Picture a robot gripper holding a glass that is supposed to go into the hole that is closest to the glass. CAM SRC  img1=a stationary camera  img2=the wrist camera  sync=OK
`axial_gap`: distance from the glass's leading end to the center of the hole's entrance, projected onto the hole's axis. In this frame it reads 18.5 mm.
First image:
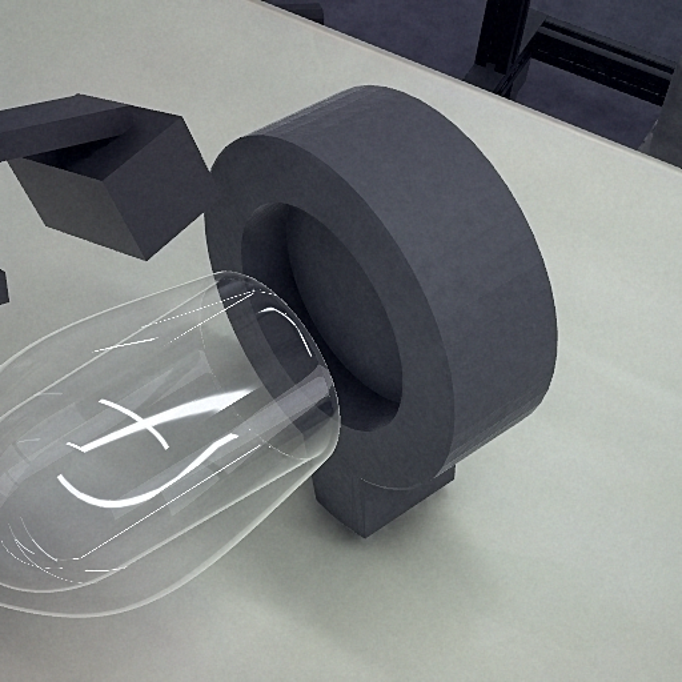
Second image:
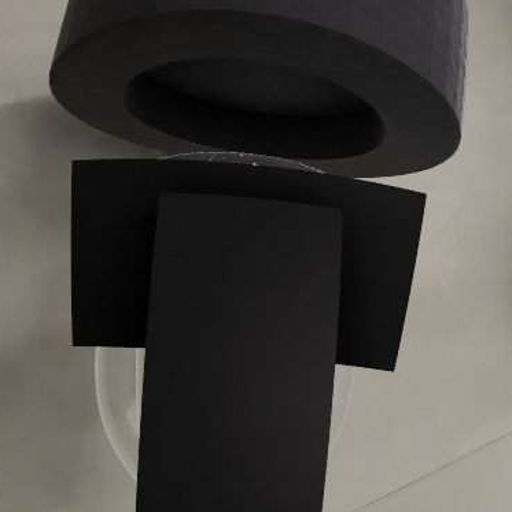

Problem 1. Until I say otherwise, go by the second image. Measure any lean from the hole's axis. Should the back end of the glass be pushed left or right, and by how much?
Left, 5°
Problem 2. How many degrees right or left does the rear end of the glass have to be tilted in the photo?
5° left.
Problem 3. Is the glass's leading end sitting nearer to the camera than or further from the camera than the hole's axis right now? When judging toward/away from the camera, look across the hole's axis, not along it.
further
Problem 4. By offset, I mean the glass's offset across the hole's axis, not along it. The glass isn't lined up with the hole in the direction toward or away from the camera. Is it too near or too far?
Too far
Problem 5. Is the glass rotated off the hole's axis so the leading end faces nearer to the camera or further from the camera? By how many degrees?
further, 1°
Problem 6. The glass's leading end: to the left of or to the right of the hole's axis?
left
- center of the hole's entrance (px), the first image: [317, 319]
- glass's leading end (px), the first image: [266, 369]
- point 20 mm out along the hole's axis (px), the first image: [258, 352]
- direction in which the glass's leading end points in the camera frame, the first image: [0.72, -0.44, 0.54]
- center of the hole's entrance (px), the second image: [253, 117]
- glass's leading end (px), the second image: [239, 184]
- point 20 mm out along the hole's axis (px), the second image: [241, 184]
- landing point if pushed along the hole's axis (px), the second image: [249, 124]
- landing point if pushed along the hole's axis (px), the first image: [320, 338]
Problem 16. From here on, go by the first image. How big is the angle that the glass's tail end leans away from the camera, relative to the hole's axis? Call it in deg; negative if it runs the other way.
-5
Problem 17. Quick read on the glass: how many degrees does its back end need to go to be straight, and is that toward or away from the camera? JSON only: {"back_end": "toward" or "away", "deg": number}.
{"back_end": "away", "deg": 5}
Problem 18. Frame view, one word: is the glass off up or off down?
down
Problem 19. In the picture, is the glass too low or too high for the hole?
It's too low in the picture.
